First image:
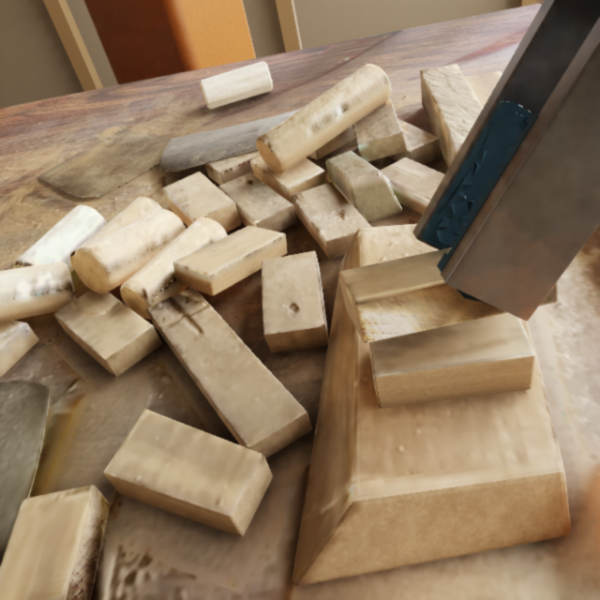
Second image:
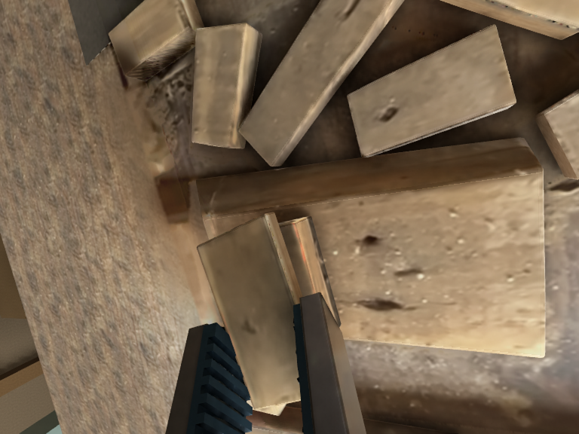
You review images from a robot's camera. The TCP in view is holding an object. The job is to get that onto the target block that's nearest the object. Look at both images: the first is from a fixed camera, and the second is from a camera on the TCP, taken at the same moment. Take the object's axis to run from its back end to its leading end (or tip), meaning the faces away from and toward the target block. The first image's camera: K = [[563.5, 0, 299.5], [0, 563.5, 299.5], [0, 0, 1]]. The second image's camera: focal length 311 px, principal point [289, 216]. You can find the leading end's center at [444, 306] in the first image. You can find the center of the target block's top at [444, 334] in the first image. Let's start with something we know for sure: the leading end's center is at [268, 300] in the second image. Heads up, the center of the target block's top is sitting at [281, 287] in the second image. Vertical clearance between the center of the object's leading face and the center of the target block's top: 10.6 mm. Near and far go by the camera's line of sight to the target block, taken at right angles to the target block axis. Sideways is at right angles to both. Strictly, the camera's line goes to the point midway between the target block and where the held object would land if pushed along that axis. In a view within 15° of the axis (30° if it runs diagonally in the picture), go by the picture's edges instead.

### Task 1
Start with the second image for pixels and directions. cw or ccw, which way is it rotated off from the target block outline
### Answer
ccw

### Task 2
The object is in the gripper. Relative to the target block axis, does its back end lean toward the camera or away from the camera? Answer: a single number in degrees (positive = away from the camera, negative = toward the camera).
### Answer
-15.4

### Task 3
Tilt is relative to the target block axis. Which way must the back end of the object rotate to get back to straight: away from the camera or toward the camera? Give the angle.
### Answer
Away from the camera, 15.4°

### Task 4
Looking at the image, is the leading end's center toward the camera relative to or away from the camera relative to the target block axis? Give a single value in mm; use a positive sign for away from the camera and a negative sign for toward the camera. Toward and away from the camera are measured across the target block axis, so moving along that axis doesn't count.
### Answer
-0.2

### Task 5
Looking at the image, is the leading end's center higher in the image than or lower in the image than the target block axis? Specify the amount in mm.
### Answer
lower, 0.5 mm
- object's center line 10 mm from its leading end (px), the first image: [440, 273]
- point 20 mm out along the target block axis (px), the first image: [442, 282]
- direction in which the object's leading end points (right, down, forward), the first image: [0.22, 0.89, 0.41]
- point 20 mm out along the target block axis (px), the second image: [251, 312]
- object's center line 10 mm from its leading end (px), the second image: [260, 312]
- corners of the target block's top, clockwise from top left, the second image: [236, 234], [295, 219], [330, 345], [269, 347]
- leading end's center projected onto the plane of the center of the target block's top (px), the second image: [283, 288]
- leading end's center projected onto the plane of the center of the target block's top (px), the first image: [445, 333]
